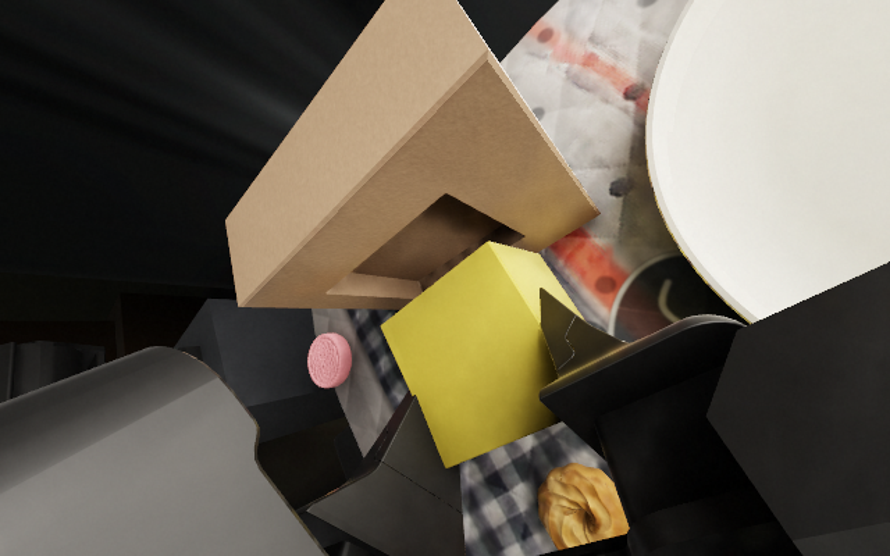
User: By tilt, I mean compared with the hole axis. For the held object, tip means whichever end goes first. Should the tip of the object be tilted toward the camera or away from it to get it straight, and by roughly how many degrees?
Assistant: Away from the camera, 3°
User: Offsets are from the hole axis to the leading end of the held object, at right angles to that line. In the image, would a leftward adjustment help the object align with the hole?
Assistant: Yes
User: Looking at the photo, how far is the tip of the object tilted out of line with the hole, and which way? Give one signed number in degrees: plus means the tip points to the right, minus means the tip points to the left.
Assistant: -6°
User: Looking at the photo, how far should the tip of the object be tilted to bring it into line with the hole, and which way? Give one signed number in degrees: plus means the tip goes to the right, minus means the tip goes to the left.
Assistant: 6°
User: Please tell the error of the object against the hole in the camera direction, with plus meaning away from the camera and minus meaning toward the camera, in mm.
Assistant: +21.1 mm
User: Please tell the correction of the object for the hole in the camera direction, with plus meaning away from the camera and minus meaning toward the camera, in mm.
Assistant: -21.1 mm
